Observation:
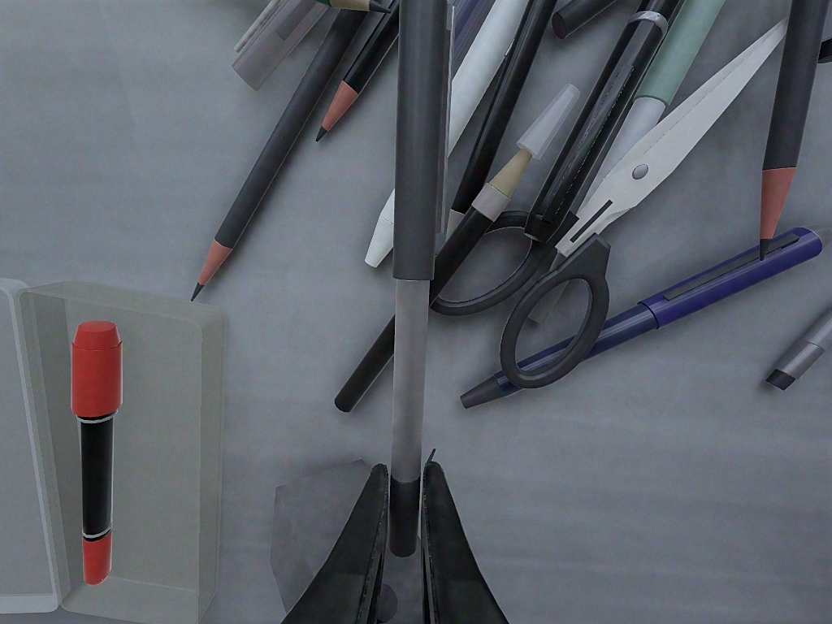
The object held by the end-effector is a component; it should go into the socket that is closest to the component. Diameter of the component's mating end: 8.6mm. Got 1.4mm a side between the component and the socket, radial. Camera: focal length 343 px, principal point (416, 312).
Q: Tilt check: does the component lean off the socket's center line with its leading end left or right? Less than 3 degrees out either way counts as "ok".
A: right
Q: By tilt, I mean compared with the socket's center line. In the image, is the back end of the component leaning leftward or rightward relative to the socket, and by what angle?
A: Leftward, 9°
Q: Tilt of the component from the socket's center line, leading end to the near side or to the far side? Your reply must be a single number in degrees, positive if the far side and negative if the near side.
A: -4
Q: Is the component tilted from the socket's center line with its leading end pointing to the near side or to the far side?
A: near side
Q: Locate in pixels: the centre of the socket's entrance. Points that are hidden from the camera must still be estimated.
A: (379, 602)
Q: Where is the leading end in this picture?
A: (403, 544)
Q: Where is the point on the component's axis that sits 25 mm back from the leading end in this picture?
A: (405, 468)
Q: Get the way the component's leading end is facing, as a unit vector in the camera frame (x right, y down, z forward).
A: [-0.04, 0.98, 0.20]
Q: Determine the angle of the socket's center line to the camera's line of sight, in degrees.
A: 34 degrees
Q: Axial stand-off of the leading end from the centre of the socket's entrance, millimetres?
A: 20.7 mm
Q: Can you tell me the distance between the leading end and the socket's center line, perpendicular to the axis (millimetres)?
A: 4.3 mm
